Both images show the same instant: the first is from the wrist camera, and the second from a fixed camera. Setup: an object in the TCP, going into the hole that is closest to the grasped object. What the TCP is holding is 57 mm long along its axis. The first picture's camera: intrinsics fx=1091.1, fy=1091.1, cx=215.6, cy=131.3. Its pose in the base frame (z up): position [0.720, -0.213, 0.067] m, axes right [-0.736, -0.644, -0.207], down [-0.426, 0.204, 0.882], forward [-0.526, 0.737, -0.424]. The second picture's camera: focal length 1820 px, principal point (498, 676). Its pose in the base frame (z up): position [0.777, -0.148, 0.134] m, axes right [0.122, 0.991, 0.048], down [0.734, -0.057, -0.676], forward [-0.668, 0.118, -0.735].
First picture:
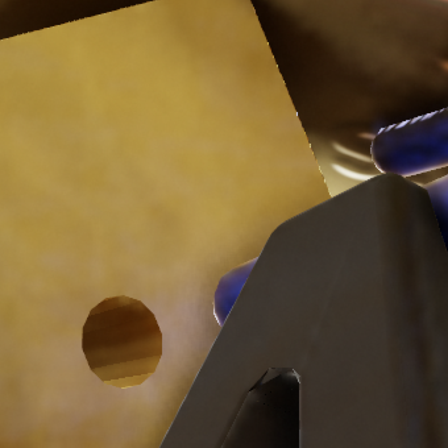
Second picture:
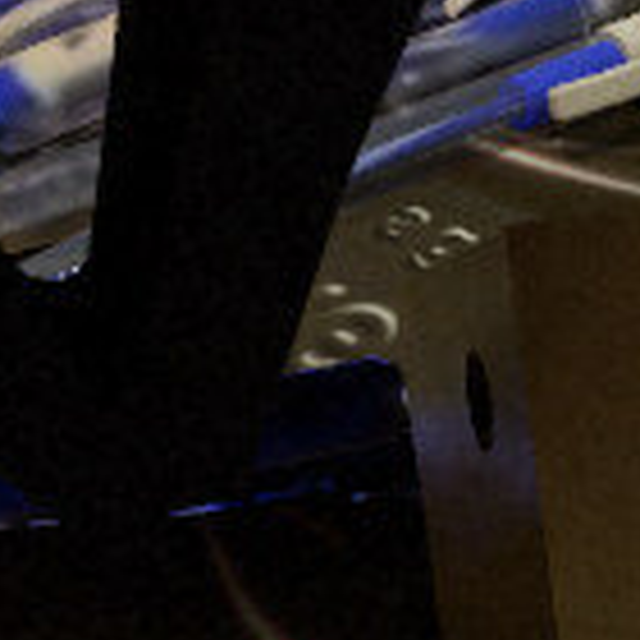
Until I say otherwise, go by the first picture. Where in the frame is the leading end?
(235, 309)

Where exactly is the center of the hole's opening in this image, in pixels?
(122, 341)

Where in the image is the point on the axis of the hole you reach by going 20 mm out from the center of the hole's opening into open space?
(247, 311)

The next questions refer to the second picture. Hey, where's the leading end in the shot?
(405, 394)

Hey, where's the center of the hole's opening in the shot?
(479, 400)

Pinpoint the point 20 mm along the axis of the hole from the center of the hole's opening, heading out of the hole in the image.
(222, 435)

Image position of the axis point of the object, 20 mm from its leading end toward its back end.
(165, 445)

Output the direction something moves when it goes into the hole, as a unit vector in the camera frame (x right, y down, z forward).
[0.96, -0.16, 0.21]

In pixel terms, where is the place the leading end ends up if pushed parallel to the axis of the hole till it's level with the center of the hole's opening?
(450, 388)

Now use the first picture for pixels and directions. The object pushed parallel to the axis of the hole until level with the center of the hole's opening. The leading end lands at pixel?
(213, 314)

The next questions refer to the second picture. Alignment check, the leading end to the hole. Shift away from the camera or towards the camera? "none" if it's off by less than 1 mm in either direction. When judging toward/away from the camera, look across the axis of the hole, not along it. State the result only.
Towards

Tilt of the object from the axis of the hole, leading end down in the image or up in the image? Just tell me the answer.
Up

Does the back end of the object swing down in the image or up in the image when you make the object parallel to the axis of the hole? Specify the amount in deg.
4° up

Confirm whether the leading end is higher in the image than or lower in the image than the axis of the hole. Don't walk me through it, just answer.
Higher

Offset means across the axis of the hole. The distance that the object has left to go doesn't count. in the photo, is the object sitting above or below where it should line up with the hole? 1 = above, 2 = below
1

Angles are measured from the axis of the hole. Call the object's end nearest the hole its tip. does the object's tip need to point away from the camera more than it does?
yes

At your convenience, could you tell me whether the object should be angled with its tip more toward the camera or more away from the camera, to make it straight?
Away

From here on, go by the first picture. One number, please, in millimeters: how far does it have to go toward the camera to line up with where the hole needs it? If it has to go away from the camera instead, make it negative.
+9.9 mm

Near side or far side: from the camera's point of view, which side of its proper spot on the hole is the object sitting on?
Far side
